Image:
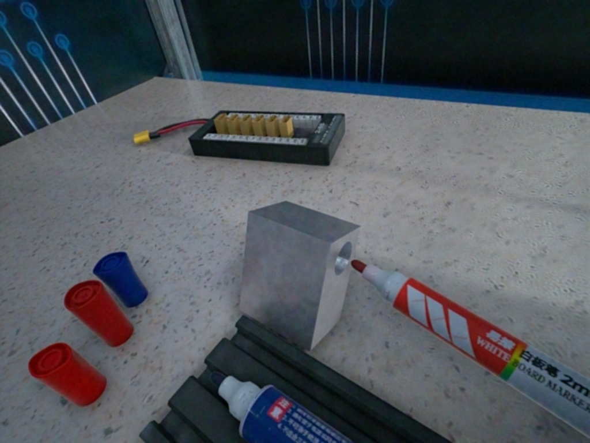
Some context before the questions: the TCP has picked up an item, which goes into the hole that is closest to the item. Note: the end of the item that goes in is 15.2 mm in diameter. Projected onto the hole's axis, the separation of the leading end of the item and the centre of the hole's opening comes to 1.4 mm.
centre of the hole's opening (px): (343, 258)
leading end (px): (351, 261)
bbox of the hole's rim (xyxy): [334, 241, 351, 275]
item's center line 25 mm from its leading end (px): (399, 291)
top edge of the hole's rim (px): (350, 241)
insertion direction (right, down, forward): [-0.82, -0.30, 0.49]
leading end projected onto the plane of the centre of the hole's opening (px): (348, 260)
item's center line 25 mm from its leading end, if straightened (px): (404, 282)
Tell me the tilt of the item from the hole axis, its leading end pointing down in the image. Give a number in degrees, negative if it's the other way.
-9
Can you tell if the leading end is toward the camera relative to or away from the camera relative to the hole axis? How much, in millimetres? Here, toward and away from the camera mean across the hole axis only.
7.7 mm away
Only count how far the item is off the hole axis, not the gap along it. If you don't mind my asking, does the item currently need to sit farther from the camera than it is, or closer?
closer
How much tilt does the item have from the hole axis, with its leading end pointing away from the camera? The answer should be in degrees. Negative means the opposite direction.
4
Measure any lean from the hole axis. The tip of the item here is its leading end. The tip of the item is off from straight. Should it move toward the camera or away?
toward
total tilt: 10°
